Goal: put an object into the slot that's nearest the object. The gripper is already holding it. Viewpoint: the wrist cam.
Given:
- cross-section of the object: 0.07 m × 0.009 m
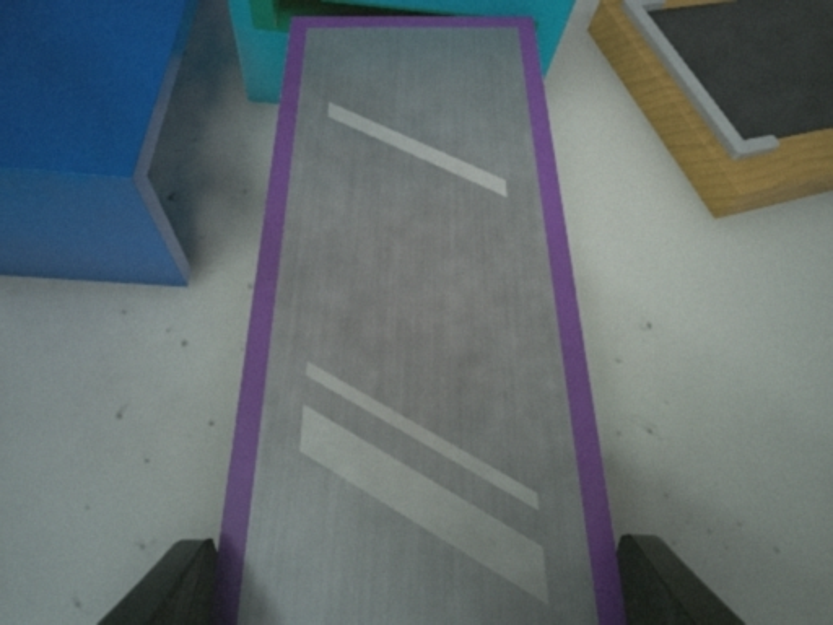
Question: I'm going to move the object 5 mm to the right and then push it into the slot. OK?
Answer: Not yet. That move goes the wrong way. Twist the object 7° clockwise, as seen from its tail end. Shift the object 5 mm to the left. Then guide it straight in.
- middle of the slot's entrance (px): (395, 25)
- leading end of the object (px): (412, 29)
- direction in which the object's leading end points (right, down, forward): [-0.01, -0.90, 0.43]
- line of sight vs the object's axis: 37°
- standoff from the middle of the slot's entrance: 2 mm
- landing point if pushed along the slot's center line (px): (412, 25)
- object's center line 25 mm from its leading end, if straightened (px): (412, 89)
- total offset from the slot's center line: 5 mm
